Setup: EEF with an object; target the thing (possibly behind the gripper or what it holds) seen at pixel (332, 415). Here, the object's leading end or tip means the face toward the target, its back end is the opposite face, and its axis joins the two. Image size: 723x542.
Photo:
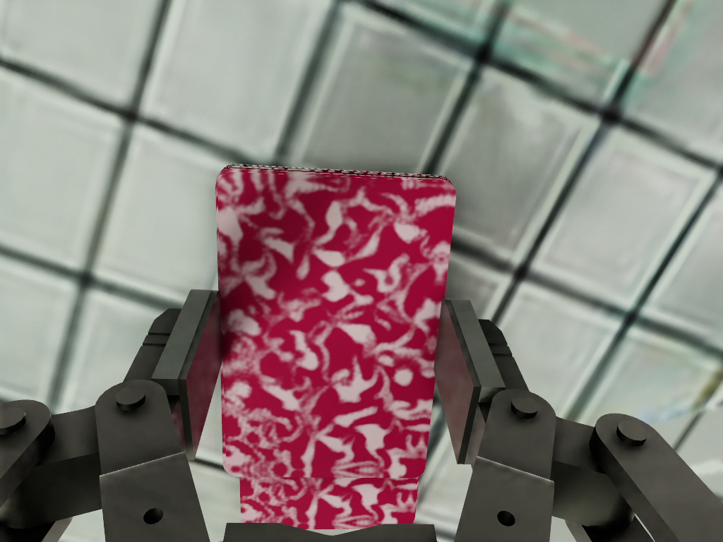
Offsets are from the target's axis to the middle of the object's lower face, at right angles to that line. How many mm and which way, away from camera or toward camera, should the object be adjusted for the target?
33.0 mm away from the camera.
